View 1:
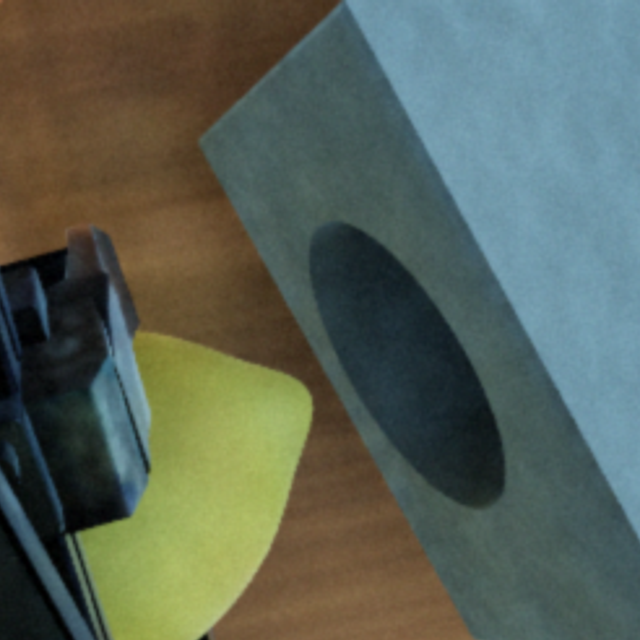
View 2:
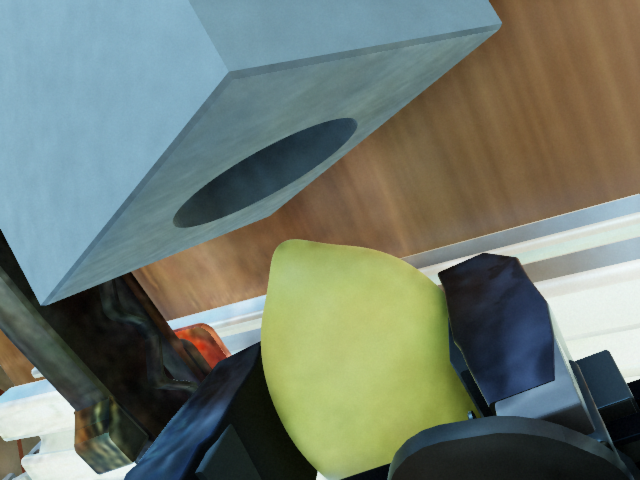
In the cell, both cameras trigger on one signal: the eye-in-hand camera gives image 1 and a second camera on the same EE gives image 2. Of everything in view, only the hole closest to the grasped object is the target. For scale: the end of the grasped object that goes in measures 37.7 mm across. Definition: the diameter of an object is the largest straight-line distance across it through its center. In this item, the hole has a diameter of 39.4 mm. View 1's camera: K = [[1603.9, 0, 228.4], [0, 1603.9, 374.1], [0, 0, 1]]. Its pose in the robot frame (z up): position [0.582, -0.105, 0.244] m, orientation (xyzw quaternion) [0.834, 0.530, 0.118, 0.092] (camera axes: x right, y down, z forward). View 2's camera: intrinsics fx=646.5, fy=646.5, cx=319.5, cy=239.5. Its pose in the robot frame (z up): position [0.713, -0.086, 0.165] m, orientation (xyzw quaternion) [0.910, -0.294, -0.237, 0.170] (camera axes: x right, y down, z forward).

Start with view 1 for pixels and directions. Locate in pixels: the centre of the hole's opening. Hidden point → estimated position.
(401, 367)
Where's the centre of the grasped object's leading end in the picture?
(309, 392)
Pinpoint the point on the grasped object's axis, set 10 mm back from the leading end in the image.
(232, 431)
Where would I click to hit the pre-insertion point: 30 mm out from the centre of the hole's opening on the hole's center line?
(191, 493)
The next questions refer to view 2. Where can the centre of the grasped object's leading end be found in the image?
(281, 243)
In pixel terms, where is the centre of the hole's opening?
(267, 175)
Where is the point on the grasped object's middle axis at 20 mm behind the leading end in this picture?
(342, 327)
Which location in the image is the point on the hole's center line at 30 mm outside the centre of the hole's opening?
(345, 314)
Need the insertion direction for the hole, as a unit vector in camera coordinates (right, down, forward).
[-0.49, -0.87, 0.08]
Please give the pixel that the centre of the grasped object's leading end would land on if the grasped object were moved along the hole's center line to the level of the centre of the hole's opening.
(249, 186)
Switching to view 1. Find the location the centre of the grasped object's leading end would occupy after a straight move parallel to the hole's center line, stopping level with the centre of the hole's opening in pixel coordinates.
(395, 341)
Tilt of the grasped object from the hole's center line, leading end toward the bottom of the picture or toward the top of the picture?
down
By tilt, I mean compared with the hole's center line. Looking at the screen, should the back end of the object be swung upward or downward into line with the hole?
downward
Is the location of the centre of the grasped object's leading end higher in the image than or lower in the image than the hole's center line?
higher
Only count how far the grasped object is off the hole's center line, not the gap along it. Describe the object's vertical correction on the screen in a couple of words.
Move it down
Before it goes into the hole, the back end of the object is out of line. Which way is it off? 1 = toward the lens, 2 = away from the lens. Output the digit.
2
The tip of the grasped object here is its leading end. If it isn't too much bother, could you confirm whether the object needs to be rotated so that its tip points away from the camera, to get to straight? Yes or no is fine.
Yes
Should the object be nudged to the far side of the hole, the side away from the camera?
Yes
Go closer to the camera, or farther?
Farther.
